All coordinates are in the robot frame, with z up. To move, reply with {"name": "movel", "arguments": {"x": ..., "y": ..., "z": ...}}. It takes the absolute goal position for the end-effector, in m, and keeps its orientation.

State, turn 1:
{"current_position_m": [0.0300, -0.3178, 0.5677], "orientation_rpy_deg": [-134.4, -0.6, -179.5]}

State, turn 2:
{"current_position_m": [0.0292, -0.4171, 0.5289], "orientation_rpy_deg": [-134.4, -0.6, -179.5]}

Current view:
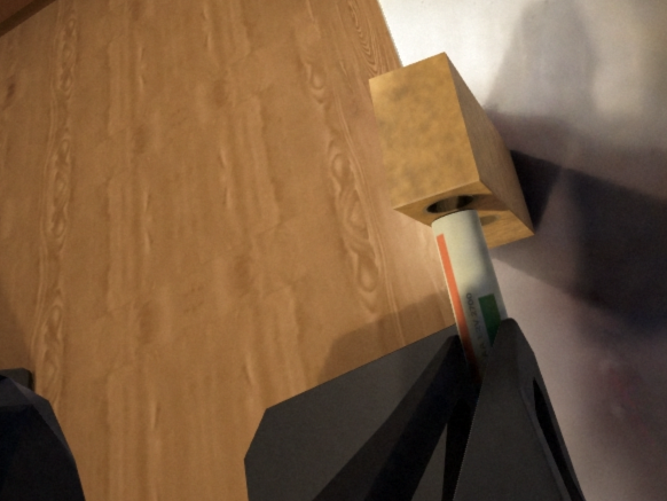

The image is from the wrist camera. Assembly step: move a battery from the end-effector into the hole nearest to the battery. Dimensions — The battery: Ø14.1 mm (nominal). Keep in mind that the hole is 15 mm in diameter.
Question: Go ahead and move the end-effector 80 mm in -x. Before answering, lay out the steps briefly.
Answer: Now at [0.0292, -0.4171, 0.5289]
Move by [-0.0800, 0.0000, 0.0000]
x: 0.0292 - 0.0800 = -0.0508
y: -0.4171 + 0.0000 = -0.4171
z: 0.5289 + 0.0000 = 0.5289
Answer: {"name": "movel", "arguments": {"x": -0.0508, "y": -0.4171, "z": 0.5289}}

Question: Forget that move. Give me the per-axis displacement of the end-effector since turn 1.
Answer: [-0.0008, -0.0993, -0.0388]
